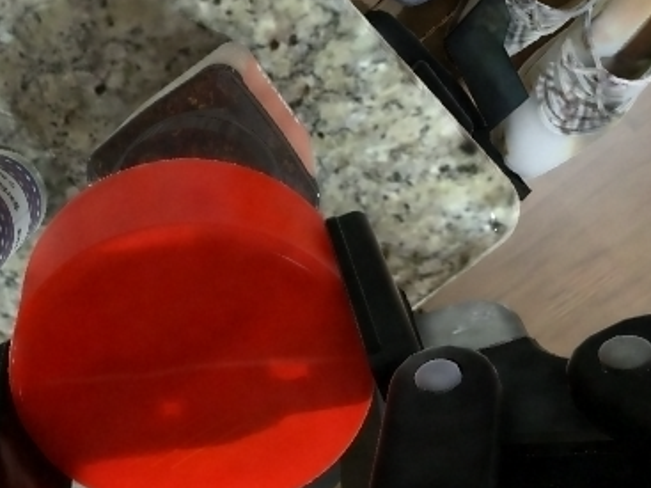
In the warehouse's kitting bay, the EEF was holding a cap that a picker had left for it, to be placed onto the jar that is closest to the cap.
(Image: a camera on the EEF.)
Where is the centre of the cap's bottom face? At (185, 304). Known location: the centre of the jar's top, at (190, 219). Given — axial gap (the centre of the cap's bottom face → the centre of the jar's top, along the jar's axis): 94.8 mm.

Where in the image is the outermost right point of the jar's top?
(284, 223)

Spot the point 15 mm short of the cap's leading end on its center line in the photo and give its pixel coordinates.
(187, 358)

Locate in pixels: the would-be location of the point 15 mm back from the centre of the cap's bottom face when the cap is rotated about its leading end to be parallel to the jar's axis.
(176, 338)

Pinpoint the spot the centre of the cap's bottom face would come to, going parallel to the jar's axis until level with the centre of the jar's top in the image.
(220, 179)

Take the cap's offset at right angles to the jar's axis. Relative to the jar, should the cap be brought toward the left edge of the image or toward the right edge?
It should be brought toward the left edge.

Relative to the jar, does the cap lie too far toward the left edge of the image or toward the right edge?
It lies too far toward the right edge.

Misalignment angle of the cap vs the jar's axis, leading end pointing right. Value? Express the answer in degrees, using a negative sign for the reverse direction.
-7

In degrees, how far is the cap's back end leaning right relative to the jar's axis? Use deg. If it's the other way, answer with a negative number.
+7

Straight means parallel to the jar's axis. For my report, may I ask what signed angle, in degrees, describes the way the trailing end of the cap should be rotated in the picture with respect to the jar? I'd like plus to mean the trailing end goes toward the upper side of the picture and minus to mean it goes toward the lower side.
+13°

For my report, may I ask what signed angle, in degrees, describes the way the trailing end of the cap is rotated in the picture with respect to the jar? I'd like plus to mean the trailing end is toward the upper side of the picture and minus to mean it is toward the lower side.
-13°

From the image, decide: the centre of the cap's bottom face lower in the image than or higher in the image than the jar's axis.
Higher

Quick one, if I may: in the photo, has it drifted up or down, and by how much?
Up, 11.4 mm
